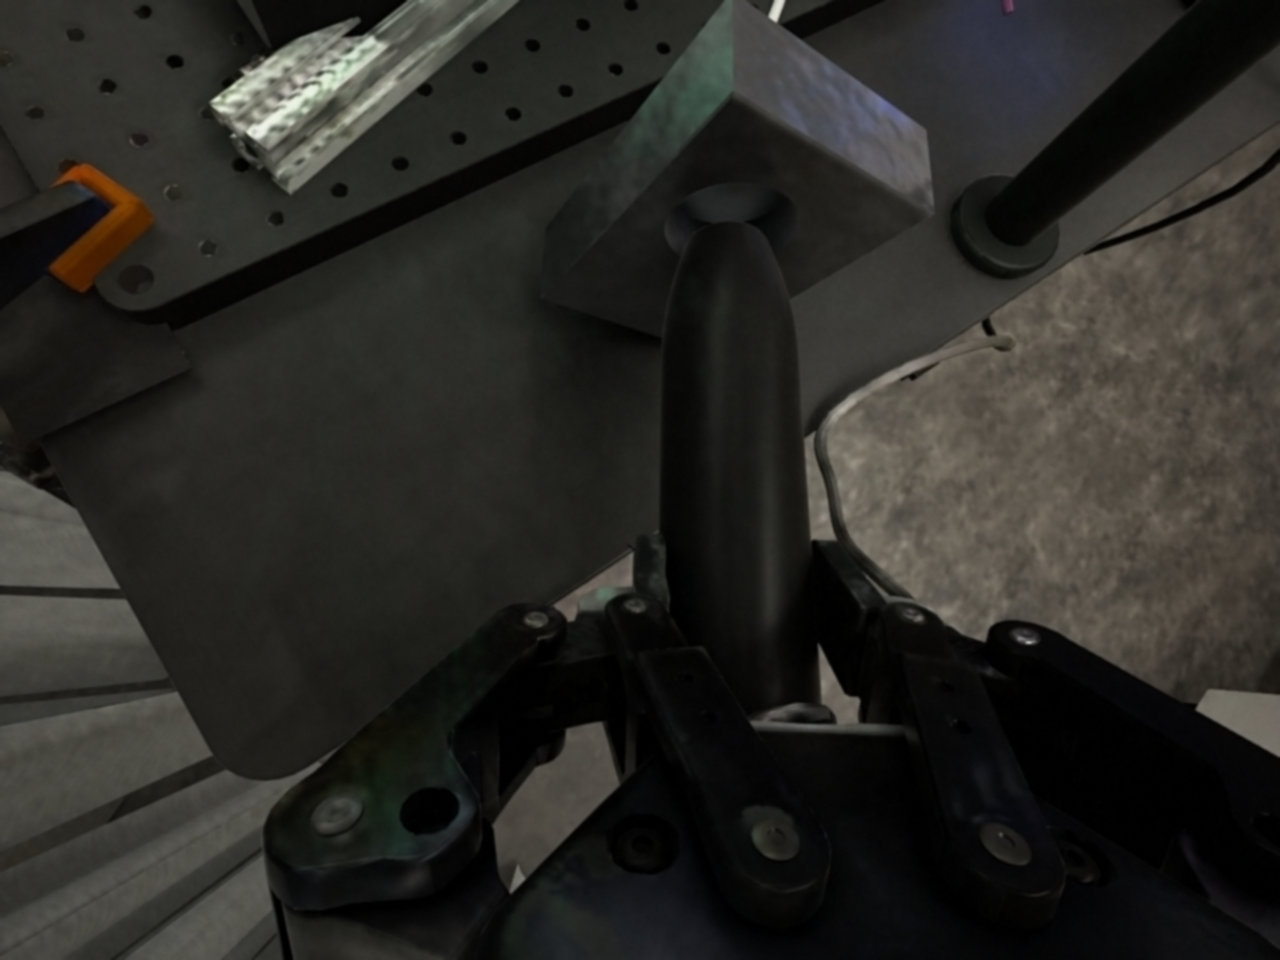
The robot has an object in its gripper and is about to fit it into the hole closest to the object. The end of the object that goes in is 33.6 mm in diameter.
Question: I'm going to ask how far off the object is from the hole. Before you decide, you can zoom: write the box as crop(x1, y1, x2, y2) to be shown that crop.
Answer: crop(450, 70, 980, 600)
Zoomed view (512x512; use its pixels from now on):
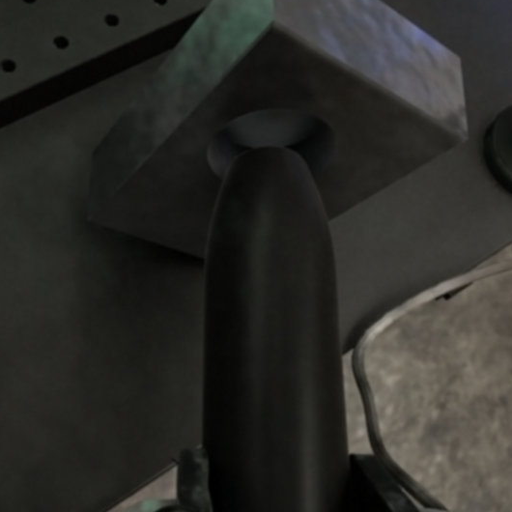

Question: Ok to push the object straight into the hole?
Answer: No. Swing the object's back end 3° farther from the camera, pivoting on its leading end. Move the object 6.5 mm closer to the camera. Then push it straight in.

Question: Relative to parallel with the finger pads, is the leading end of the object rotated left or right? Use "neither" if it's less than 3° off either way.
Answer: neither
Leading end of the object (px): [266, 169]
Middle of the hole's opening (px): [271, 154]
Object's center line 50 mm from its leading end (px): [269, 314]
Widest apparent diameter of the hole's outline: 131 px
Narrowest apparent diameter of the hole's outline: 81 px
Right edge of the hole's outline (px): [337, 149]
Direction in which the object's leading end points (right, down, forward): [0.02, -0.95, 0.30]
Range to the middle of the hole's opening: 20.4 cm
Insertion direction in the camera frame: [0.03, -0.97, 0.25]

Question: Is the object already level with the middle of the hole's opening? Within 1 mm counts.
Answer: Yes
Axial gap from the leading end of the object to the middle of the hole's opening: 0.9 mm
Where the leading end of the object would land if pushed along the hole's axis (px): [266, 167]
